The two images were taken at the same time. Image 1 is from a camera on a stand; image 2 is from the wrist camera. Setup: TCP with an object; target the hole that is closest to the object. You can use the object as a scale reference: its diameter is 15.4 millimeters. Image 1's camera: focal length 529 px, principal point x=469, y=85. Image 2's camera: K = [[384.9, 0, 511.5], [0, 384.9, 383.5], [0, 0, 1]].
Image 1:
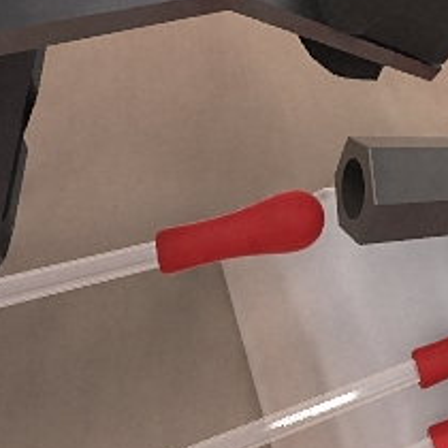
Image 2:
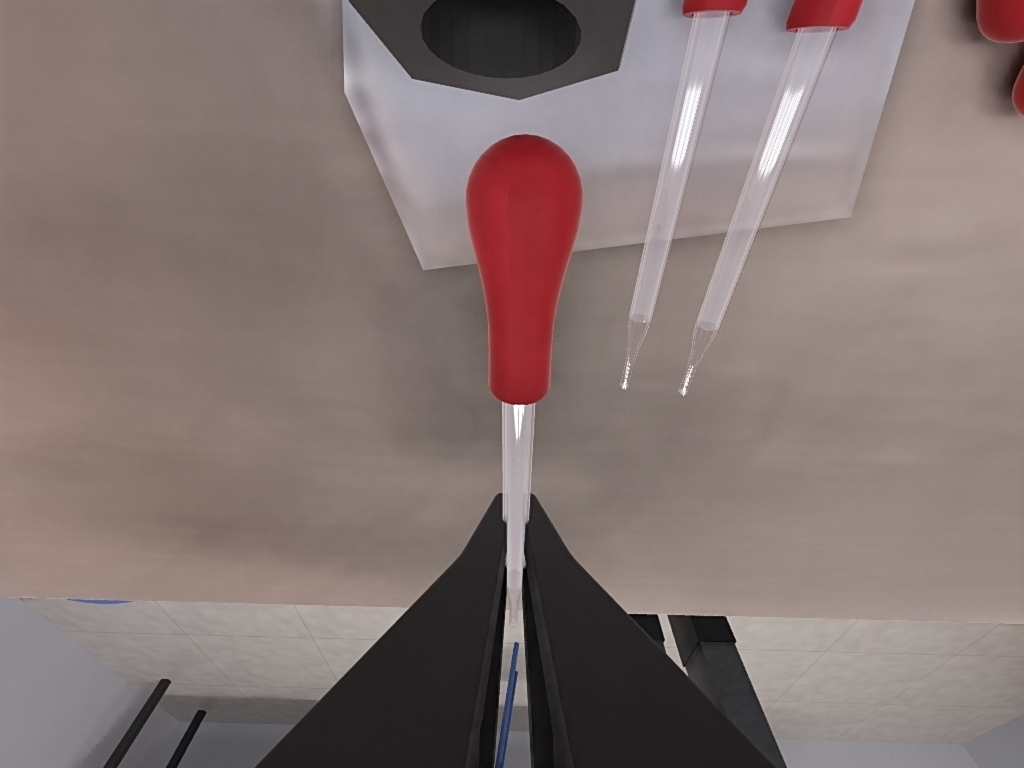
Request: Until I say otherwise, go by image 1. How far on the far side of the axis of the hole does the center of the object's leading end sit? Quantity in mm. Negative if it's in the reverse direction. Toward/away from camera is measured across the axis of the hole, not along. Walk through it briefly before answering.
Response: Image 1: leading end at x=324, y=212, hole at x=352, y=188
Image 2: leading end at x=525, y=134, hole at x=501, y=40
Let g be the gap along the axis, d the offset away from image 1's camera, and s the offset downward in image 1
s ≈ 5.8 mm
In image 1 it looks 7.2 mm out along the axis: 0.93 g + 0.37 d - 0.01 s = 7.2
In image 2 it looks 3.1 mm across the axis (right is positive): -0.53 d + 0.85 s = 3.1
Solving: g = 6.4 mm, d = 3.5 mm
Answer: +3.5
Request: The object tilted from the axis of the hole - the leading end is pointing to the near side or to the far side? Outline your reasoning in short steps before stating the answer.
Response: If it were straight, the object would be seen about 71° from end-on
It's seen about 85° from end-on
Its back end leans 85 - 71 = 14° to the far side, so its leading end points to the near side
Answer: near side
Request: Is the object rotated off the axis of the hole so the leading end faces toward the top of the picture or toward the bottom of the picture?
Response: up
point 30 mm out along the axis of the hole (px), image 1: x=230, y=194
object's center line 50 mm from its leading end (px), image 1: x=98, y=268
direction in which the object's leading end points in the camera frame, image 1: [0.91, -0.16, 0.38]
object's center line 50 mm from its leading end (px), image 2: x=517, y=441
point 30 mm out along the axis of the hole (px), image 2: x=497, y=333
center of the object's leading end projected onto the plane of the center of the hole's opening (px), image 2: x=527, y=70
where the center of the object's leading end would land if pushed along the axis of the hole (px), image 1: x=348, y=211
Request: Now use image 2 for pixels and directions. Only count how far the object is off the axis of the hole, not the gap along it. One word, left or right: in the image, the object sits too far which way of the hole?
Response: right
